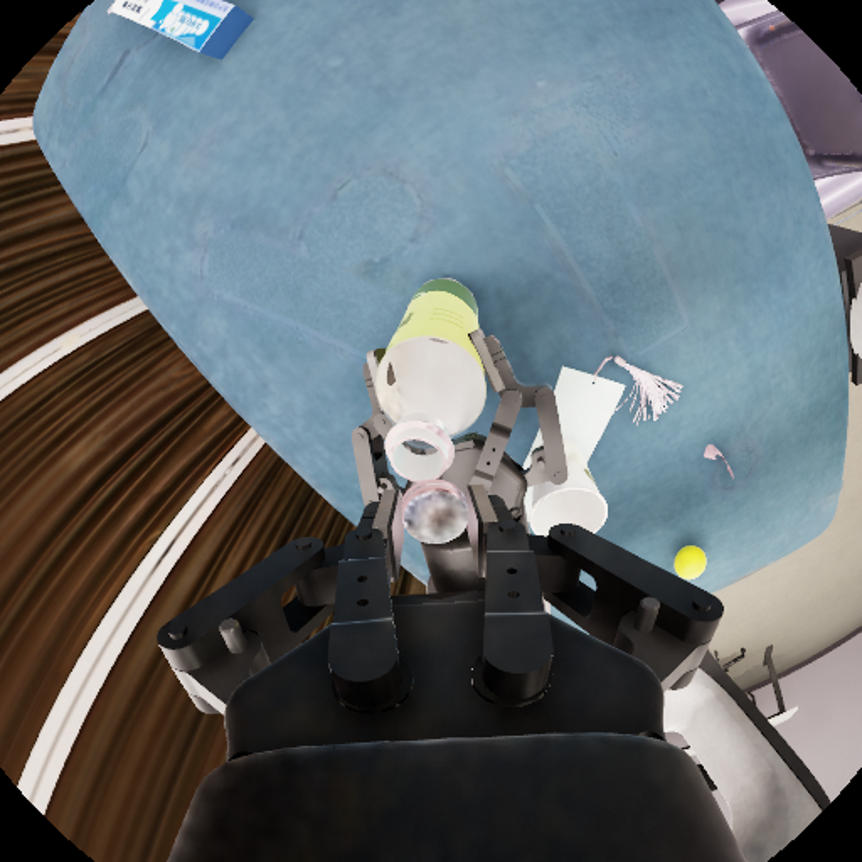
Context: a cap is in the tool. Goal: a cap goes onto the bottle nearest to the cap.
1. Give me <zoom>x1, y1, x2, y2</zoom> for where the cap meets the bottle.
<zoom>330, 400, 500, 570</zoom>
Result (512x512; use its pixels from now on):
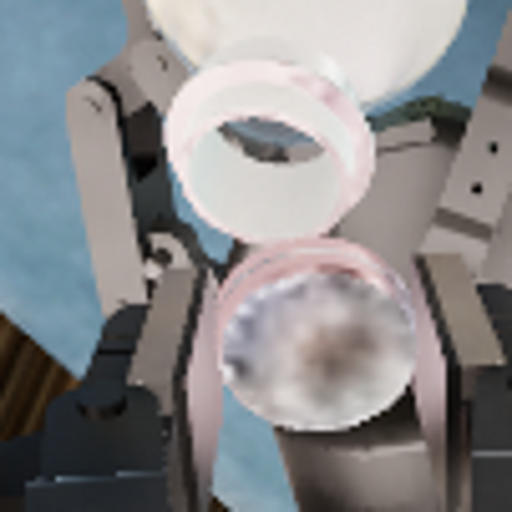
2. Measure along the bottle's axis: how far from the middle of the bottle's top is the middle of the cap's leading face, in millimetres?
10.7 mm
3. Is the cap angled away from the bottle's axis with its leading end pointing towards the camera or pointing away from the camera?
away
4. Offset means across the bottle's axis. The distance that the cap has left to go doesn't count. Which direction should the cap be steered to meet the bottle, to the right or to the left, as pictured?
It should be steered to the left.
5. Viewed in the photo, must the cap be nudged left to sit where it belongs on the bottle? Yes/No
Yes
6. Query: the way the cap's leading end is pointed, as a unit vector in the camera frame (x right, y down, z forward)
[-0.01, -0.38, 0.93]
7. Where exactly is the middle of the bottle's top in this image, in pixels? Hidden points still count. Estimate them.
(263, 181)
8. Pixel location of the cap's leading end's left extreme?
(215, 304)
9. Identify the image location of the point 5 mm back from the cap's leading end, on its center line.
(314, 342)
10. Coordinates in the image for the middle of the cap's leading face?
(313, 322)
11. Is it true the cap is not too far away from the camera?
No
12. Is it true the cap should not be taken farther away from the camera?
Yes
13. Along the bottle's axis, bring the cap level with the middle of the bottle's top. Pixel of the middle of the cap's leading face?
(324, 271)
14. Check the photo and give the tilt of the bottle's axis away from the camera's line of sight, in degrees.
40°
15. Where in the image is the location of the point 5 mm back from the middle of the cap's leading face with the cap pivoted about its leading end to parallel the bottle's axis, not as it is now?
(308, 347)
